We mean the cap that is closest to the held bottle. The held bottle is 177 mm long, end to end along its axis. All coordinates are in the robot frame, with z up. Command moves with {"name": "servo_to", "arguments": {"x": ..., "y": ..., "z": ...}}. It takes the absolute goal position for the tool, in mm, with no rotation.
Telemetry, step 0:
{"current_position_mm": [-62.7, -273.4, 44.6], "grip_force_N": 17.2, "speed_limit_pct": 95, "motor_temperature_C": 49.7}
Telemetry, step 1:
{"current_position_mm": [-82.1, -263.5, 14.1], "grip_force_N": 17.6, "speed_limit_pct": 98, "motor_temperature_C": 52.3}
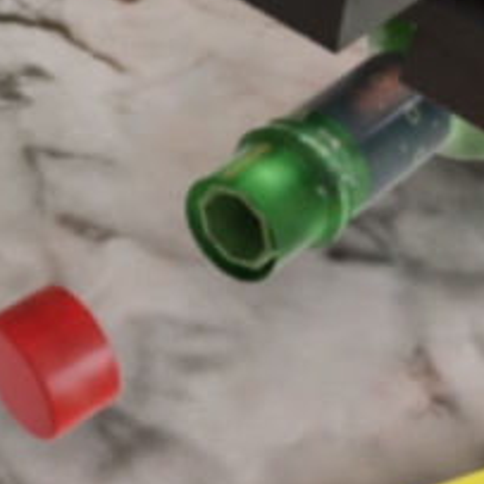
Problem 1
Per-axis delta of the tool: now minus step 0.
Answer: [-19.4, 9.9, -30.5]
